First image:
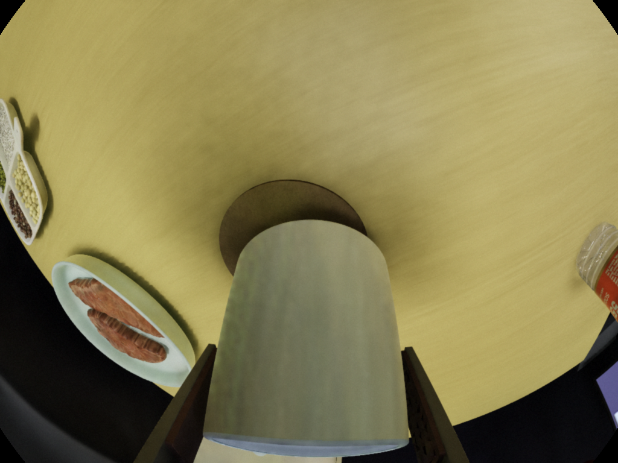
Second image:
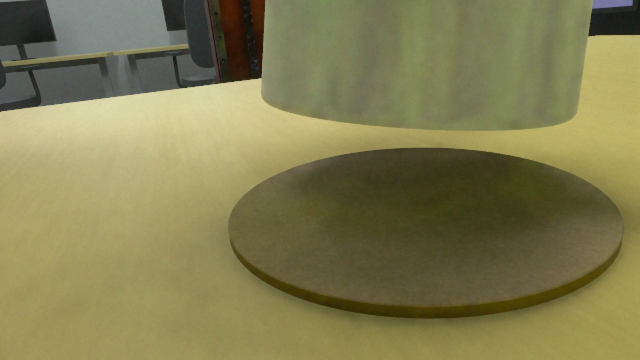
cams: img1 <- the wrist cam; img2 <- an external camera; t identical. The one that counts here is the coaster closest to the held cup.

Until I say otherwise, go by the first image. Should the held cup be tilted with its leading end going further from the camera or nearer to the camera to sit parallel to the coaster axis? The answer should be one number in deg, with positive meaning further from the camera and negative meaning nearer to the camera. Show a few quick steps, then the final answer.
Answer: Leading end at [311, 281]
50 mm back along its center line: [308, 362]
If it were straight, that would be at [302, 356]
The difference has a component of 5.7 px further from the camera
At about 1.15 px/mm, that's 5.7 / 1.15 = 5.0 mm
Its back end leans asin(5.0 / 50) = 6° that way, so its leading end points nearer to the camera
Final answer: +6
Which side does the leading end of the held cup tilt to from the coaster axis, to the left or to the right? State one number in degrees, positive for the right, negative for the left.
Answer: -4
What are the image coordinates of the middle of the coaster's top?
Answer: [291, 255]
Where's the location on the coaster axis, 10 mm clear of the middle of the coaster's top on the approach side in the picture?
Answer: [289, 264]
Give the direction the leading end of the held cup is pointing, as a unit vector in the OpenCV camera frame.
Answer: [0.03, -0.59, 0.81]
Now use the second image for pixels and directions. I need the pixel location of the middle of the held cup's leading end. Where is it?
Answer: [408, 103]
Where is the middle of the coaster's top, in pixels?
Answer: [408, 196]
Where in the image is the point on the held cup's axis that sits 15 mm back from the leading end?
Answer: [413, 50]
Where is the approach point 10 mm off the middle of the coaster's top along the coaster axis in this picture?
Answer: [407, 162]
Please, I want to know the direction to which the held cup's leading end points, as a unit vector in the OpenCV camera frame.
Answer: [-0.03, 0.95, 0.30]
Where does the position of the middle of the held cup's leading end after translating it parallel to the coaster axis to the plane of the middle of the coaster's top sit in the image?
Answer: [410, 178]
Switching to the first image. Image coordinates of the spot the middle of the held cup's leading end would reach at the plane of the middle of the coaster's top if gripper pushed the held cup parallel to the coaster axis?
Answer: [314, 257]
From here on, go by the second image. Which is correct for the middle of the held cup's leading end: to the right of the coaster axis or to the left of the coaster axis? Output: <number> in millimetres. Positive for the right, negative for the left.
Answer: +0.7
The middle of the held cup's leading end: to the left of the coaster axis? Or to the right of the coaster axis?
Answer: Right
